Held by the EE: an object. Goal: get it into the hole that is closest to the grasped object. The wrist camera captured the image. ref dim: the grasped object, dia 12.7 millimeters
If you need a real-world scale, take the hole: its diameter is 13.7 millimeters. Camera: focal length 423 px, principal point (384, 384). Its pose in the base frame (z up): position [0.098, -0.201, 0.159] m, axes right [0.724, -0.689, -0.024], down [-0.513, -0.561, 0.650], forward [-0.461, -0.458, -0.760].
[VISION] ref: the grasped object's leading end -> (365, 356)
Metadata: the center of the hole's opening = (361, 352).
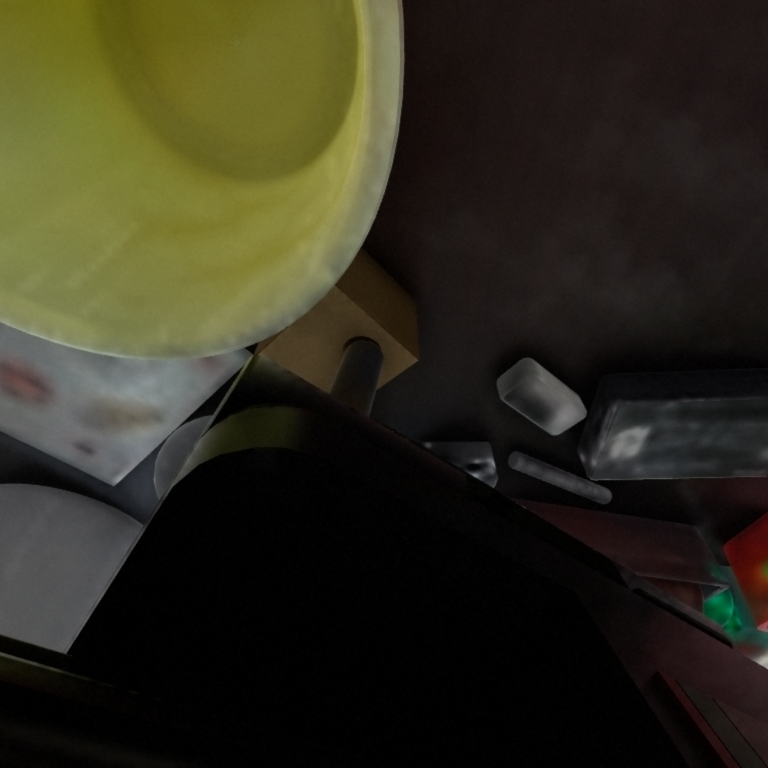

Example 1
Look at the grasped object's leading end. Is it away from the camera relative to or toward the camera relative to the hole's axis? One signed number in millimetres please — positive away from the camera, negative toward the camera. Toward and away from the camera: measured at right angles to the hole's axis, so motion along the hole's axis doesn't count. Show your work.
Leading end at (365, 356), hole at (361, 352)
Gap along the axis ≈ 7.6 mm
Pushed straight in, it lands at (366, 342)
Its miss has a component of 10.5 px toward the camera
Scale that way ≈ 2.38 px/mm
Offset = 10.5 / 2.38 = 4.4 mm
Final answer: -4.4

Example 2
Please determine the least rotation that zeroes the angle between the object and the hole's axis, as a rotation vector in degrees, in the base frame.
[7, 4, 0]

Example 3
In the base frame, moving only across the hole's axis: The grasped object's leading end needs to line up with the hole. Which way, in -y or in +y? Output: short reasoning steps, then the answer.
Move right ≈ -1.1 mm, along [0.64, -0.77, 0.00]
Move away from the camera ≈ 4.4 mm, along [-0.77, -0.64, 0.00]
y: -1.1 × -0.77 + 4.4 × -0.64 = -2.0 mm
Final answer: -y

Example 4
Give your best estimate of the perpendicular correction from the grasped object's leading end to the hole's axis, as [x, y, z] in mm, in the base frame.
[-4.1, -1.9, 0.0]

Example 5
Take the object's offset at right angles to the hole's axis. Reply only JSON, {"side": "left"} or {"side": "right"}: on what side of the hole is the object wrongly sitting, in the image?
{"side": "right"}

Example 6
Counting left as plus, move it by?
1.1 mm

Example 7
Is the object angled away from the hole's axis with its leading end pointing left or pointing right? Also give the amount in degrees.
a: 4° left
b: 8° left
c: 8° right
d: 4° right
c

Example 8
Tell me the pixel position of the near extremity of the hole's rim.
(363, 336)

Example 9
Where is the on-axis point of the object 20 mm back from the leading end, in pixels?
(351, 395)

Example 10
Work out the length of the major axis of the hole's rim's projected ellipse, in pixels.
40 px

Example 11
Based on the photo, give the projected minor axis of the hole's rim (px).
32 px

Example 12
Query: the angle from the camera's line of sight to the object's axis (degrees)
36°

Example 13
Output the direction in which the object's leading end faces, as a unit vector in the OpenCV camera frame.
[0.16, -0.61, 0.77]

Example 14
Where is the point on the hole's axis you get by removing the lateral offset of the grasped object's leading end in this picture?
(360, 366)
